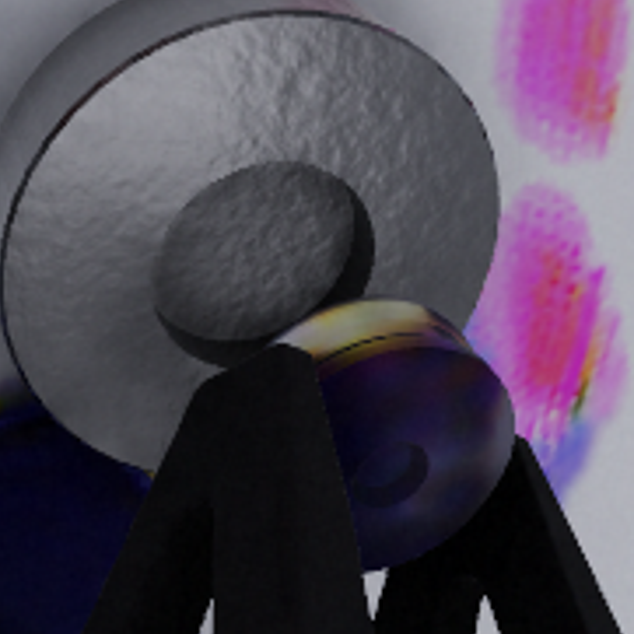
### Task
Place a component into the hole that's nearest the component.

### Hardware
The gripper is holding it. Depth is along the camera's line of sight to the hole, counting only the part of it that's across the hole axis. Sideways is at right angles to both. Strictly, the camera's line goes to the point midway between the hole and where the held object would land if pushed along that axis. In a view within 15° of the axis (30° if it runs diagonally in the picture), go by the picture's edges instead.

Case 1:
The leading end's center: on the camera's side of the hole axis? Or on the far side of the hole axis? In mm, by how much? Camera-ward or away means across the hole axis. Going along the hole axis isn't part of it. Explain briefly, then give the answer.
Leading end at (349, 408), hole at (266, 270)
Gap along the axis ≈ 25.5 mm
Pushed straight in, it lands at (270, 288)
Its miss has a component of 16.7 px away from the camera
Scale that way ≈ 6.77 px/mm
Offset = 16.7 / 6.77 = 2.5 mm
Answer: far side, 2.5 mm
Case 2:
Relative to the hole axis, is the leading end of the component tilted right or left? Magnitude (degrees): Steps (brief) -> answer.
Leading end at (349, 408)
10 mm back along its center line: (385, 467)
If it were straight, that would be at (387, 467)
The difference has a component of 1.8 px left
At about 10.39 px/mm, that's 1.8 / 10.39 = 0.2 mm
Its back end leans asin(0.2 / 10) = 1° that way, so its leading end points right
Answer: right, 1 degree
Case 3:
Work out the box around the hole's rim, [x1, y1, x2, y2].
[151, 162, 374, 369]
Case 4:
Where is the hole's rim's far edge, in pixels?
(316, 346)
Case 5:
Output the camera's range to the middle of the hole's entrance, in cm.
13.4 cm
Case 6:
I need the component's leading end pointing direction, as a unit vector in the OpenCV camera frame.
[-0.26, -0.47, 0.84]
